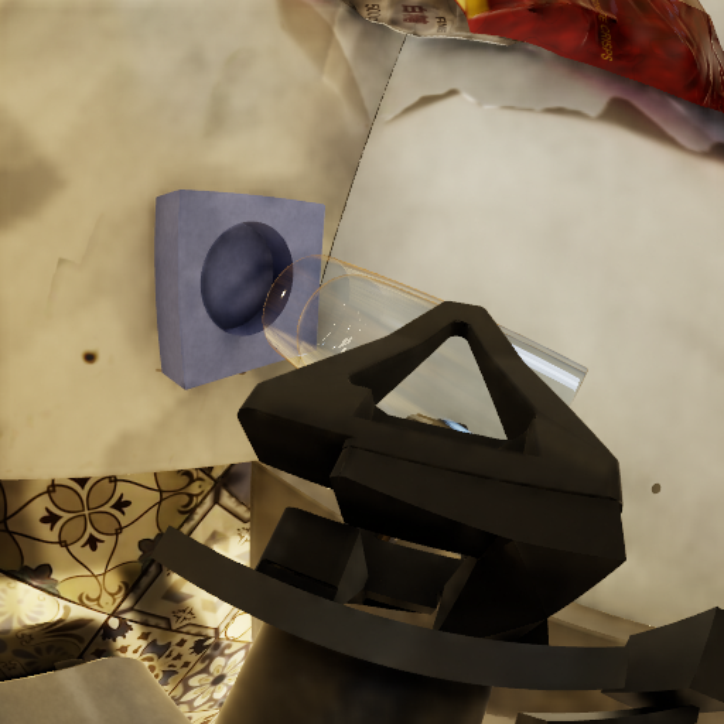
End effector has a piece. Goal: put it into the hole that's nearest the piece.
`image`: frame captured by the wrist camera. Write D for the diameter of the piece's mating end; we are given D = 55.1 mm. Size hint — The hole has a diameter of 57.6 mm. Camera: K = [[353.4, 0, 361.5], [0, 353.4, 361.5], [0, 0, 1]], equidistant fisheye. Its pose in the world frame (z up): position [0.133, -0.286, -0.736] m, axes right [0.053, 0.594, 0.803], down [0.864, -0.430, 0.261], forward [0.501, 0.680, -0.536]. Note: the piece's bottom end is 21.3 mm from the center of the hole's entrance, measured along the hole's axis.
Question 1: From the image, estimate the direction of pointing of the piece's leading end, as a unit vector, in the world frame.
[-0.15, 0.14, -0.98]
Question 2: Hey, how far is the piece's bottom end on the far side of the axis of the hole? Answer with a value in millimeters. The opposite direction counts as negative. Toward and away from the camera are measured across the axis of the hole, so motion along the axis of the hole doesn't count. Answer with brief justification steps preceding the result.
Leading end at (307, 306), hole at (251, 279)
Gap along the axis ≈ 21.3 mm
Pushed straight in, it lands at (279, 300)
Its miss has a component of 32.1 px to the far side
Scale that way ≈ 1.47 px/mm
Offset = 32.1 / 1.47 = 21.8 mm
Final answer: 21.8
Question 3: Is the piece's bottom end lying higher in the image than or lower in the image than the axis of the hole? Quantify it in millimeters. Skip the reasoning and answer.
7.7 mm lower
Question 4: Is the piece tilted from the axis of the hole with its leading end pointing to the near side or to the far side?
Far side
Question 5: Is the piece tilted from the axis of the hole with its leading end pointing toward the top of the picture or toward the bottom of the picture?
Up
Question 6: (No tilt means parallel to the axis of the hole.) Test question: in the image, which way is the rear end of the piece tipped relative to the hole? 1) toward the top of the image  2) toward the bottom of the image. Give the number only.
2
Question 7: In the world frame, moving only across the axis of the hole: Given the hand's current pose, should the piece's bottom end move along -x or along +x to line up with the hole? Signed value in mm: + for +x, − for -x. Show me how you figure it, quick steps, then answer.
Move toward the bottom of the picture ≈ -7.7 mm, along [0.89, -0.45, 0.00]
Move to the far side ≈ -21.8 mm, along [0.45, 0.89, 0.00]
x: -7.7 × 0.89 + -21.8 × 0.45 = -16.7 mm
Final answer: -16.7
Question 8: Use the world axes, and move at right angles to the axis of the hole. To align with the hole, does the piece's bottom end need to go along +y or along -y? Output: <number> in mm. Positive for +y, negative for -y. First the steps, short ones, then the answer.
Move toward the bottom of the picture ≈ -7.7 mm, along [0.89, -0.45, 0.00]
Move to the far side ≈ -21.8 mm, along [0.45, 0.89, 0.00]
y: -7.7 × -0.45 + -21.8 × 0.89 = -15.9 mm
Final answer: -15.9
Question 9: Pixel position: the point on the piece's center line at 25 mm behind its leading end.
(340, 325)
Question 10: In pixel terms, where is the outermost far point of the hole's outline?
(291, 288)
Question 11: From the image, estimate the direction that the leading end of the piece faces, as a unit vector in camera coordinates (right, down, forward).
[-0.71, -0.45, 0.55]
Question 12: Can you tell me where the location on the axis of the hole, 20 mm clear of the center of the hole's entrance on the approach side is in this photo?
(276, 283)
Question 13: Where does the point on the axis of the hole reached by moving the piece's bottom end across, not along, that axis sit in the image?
(278, 283)
